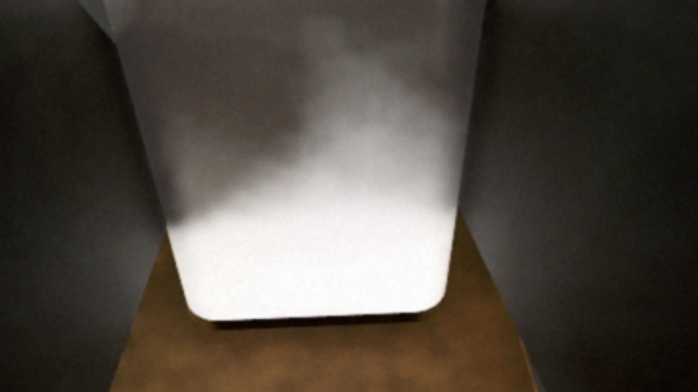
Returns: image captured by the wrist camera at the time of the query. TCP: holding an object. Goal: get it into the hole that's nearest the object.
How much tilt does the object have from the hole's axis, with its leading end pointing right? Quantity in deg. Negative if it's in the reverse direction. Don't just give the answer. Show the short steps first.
Leading end at (313, 261)
30 mm back along its center line: (302, 86)
If it were straight, that would be at (306, 87)
The difference has a component of 3.8 px left
At about 8.32 px/mm, that's 3.8 / 8.32 = 0.5 mm
Its tail end leans asin(0.5 / 30) = 1° that way, so its leading end points right
So: +1

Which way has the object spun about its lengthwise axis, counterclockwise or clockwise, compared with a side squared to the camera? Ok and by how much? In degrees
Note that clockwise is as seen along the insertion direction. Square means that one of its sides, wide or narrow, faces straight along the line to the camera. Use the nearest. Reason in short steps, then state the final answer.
Across its leading end, its midline runs from (190, 267) to (439, 255)
Square to the camera, that would run from (190, 269) to (438, 253)
So it's rolled about 1° clockwise
So: clockwise, 1°

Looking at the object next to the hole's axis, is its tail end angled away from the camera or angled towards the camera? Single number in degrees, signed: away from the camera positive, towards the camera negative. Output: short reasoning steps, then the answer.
Leading end at (313, 261)
30 mm back along its center line: (302, 86)
If it were straight, that would be at (306, 87)
The difference has a component of 0.5 px away from the camera
At about 4.54 px/mm, that's 0.5 / 4.54 = 0.1 mm
Its tail end leans asin(0.1 / 30) = 0° that way
So: 0

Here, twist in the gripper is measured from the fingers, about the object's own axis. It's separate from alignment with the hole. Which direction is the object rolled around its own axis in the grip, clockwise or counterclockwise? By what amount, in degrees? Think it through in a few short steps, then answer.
Across its leading end, its midline runs from (190, 267) to (439, 255)
Square in the fingers, that would run from (190, 268) to (439, 253)
So it's rolled about 1° clockwise
So: clockwise, 1°

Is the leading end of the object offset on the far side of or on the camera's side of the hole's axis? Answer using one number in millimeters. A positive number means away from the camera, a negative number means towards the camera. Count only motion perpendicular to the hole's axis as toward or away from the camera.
-2.7

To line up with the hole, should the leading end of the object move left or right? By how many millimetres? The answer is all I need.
0.0 mm

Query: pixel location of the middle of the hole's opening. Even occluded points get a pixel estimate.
(313, 268)

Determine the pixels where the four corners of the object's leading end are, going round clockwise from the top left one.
(197, 218), (429, 206), (450, 311), (182, 322)

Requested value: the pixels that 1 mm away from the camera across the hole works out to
4.5

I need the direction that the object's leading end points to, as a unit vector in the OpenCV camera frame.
[0.08, 0.67, 0.74]

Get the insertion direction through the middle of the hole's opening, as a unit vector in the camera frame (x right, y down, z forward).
[0.06, 0.67, 0.74]

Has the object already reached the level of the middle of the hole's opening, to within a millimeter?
no

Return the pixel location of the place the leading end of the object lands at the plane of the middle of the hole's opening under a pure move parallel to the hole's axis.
(314, 280)

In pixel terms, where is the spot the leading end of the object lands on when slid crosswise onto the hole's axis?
(312, 248)
